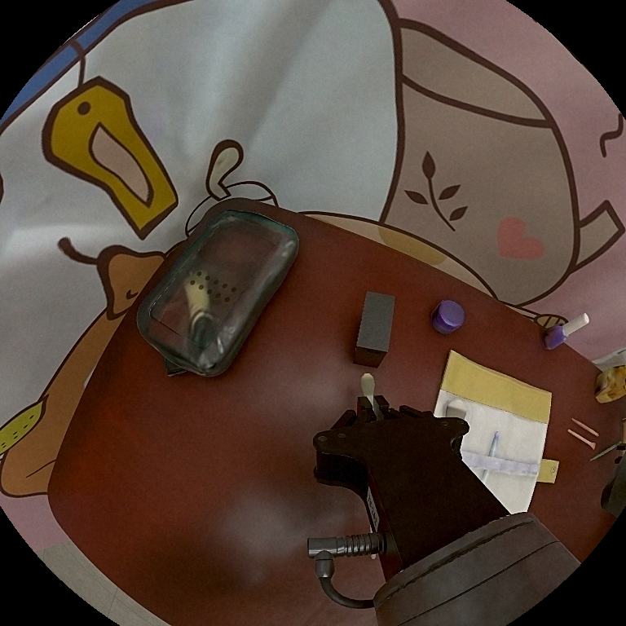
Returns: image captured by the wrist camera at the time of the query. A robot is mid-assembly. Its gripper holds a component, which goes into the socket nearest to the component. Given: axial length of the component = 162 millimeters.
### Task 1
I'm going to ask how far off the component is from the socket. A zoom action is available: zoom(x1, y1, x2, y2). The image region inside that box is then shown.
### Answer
zoom(330, 320, 430, 420)
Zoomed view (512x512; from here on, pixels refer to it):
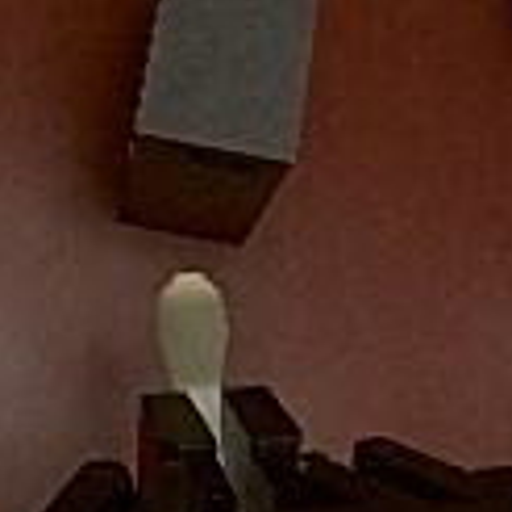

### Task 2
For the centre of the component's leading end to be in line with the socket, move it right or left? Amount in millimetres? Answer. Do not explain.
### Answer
2 mm right

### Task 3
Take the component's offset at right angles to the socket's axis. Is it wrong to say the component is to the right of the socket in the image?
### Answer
Yes

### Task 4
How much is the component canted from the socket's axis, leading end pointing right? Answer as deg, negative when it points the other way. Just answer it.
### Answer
-16

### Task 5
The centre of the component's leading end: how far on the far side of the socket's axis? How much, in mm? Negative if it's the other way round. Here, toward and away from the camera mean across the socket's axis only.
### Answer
-4

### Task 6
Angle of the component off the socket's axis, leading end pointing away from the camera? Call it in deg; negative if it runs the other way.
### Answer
-4
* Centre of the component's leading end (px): (188, 275)
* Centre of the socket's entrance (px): (221, 163)
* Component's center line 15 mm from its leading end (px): (195, 370)
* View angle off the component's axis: 81°

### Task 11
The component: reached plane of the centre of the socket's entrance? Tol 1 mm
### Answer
No
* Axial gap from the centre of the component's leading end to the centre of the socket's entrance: 20 mm
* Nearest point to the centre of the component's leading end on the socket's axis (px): (199, 282)
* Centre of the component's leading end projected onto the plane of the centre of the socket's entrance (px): (210, 153)
